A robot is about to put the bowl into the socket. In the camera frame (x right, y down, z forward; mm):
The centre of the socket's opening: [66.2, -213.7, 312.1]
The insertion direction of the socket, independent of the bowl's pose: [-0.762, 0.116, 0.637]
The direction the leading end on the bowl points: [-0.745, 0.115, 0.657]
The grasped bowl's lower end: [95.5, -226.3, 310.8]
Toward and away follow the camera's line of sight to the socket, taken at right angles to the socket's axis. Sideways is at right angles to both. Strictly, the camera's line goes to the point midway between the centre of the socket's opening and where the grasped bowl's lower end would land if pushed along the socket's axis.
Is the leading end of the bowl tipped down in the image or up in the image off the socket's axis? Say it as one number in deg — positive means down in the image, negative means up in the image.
1
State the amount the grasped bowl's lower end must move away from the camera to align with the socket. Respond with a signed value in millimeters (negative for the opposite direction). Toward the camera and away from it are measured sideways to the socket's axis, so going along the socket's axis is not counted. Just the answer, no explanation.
-20.0
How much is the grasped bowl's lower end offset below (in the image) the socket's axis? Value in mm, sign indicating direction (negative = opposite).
3.6
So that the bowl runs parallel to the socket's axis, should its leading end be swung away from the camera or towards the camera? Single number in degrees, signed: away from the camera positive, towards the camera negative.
-1
